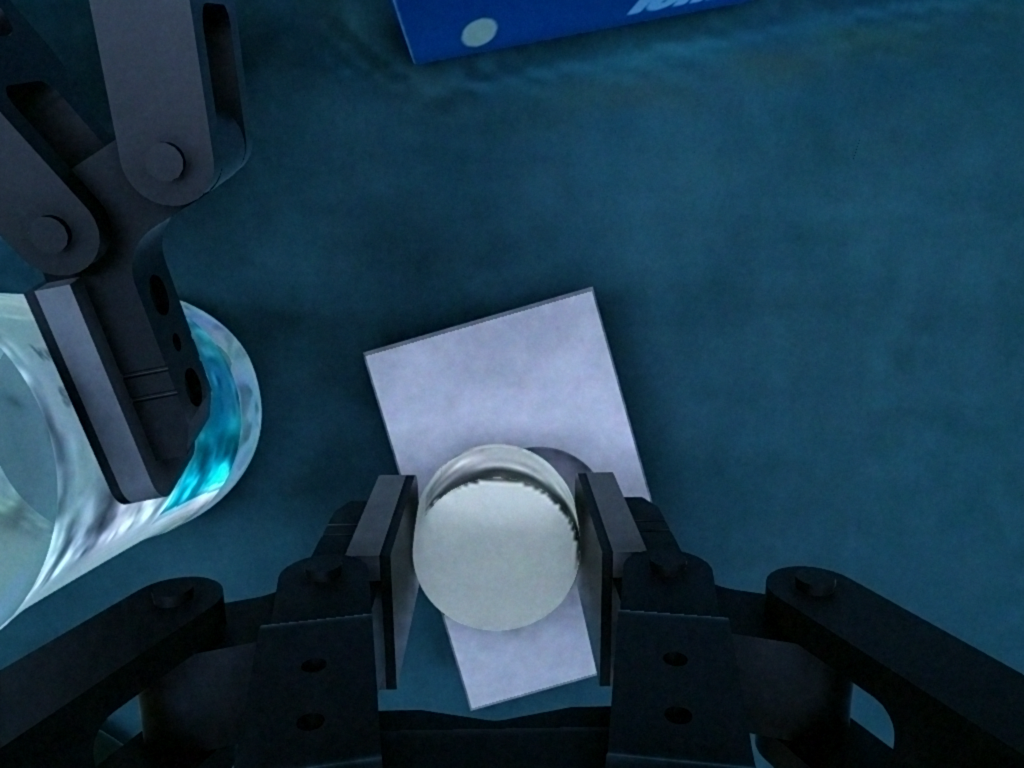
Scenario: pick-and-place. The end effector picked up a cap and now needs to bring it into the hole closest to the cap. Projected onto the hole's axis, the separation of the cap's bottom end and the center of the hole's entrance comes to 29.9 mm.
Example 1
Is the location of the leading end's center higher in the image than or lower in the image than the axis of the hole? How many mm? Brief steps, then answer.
Leading end at (496, 515), hole at (538, 516)
Gap along the axis ≈ 29.9 mm
Pushed straight in, it lands at (497, 485)
Its miss has a component of 31.8 px toward the top of the picture
Scale that way ≈ 4.2 px/mm
Offset = 31.8 / 4.2 = 7.6 mm
=> higher, 7.6 mm
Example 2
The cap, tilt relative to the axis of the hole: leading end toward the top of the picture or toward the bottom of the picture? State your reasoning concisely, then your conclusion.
Leading end at (496, 515)
10 mm back along its center line: (496, 536)
If it were straight, that would be at (496, 528)
The difference has a component of 7.8 px toward the bottom of the picture
At about 5.27 px/mm, that's 7.8 / 5.27 = 1.5 mm
Its tail end leans asin(1.5 / 10) = 9° that way, so its leading end points toward the top of the picture
=> up
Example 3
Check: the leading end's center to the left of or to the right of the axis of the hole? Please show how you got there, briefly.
Leading end at (496, 515), hole at (538, 516)
Gap along the axis ≈ 29.9 mm
Pushed straight in, it lands at (497, 485)
Its miss has a component of 41.1 px to the left
Scale that way ≈ 4.26 px/mm
Offset = 41.1 / 4.26 = 9.6 mm
=> left
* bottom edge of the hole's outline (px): (538, 585)
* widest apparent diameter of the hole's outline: 141 px
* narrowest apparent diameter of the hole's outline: 138 px
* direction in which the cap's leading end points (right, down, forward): [-0.02, -0.23, 0.97]
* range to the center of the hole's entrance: 19.7 cm
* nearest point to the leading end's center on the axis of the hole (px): (545, 552)
